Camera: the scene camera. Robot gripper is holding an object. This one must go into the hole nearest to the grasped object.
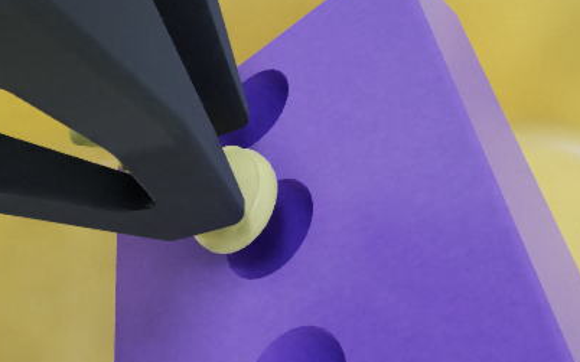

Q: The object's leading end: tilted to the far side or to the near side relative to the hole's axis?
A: Far side
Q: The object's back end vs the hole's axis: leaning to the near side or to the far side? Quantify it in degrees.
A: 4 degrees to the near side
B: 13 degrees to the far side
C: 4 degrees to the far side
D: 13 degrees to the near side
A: A
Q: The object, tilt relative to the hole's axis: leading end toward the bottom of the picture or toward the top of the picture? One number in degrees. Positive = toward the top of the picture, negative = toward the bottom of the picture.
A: +5
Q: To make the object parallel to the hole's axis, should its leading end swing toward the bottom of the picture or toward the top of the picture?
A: Down
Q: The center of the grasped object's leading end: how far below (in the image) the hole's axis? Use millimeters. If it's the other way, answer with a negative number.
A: 0
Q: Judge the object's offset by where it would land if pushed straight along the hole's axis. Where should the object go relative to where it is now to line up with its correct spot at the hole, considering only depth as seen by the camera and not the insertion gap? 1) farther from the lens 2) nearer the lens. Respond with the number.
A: 2
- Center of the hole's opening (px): [268, 227]
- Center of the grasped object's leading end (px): [238, 204]
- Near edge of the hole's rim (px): [298, 249]
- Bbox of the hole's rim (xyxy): [226, 178, 313, 279]
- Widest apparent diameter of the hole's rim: 113 px
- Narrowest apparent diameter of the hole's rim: 69 px
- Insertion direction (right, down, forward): [0.69, 0.52, 0.51]
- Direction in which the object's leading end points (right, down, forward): [0.70, 0.43, 0.57]
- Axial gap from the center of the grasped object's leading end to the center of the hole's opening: 6 mm
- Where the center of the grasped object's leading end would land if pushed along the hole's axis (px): [261, 221]
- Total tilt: 6 degrees
